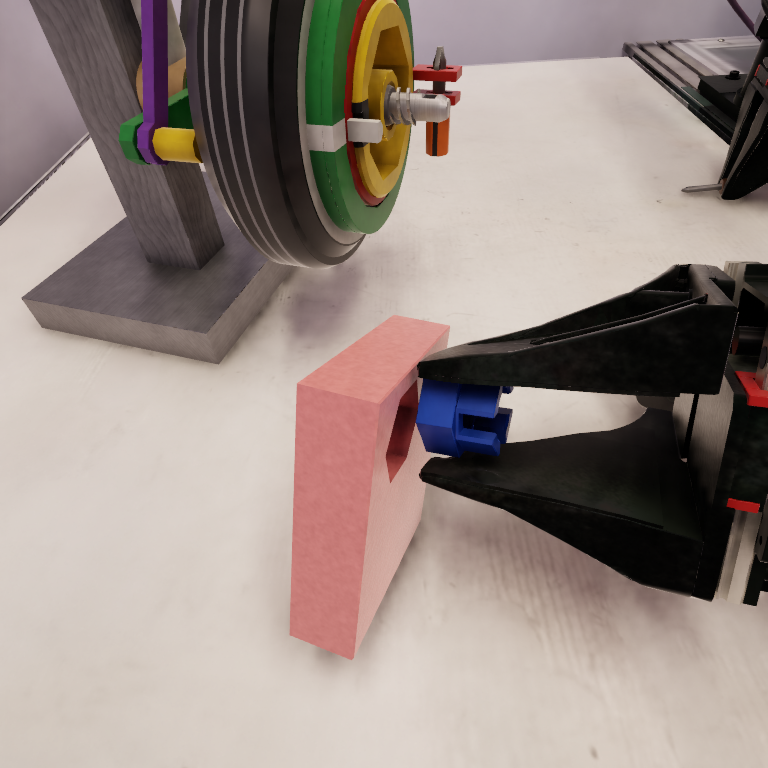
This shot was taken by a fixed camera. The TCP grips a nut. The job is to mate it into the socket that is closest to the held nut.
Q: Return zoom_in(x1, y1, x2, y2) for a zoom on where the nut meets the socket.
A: zoom_in(320, 250, 580, 510)
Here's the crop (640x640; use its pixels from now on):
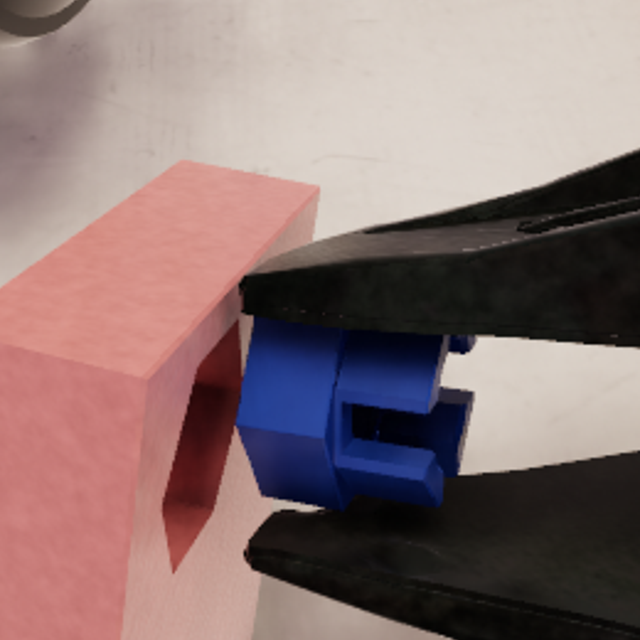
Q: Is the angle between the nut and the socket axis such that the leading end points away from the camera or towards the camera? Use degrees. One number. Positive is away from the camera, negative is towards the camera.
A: 9.5
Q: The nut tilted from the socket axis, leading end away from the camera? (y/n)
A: yes
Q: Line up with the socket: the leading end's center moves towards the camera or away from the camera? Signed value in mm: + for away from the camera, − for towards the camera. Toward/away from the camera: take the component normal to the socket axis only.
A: -7
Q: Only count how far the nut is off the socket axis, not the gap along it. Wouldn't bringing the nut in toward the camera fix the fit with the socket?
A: Yes
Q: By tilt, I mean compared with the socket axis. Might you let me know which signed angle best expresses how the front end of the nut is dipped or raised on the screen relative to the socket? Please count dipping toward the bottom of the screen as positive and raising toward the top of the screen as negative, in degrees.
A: +4.9°
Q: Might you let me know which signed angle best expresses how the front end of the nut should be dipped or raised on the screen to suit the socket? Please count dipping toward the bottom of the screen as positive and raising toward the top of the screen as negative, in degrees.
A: -4.9°
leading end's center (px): (281, 377)
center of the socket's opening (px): (206, 445)
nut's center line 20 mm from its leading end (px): (423, 397)
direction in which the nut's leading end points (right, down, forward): [-0.90, -0.12, 0.43]
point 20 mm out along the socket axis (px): (351, 483)
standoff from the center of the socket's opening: 6 mm
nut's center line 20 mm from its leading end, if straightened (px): (424, 411)
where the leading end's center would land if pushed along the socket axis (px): (237, 367)
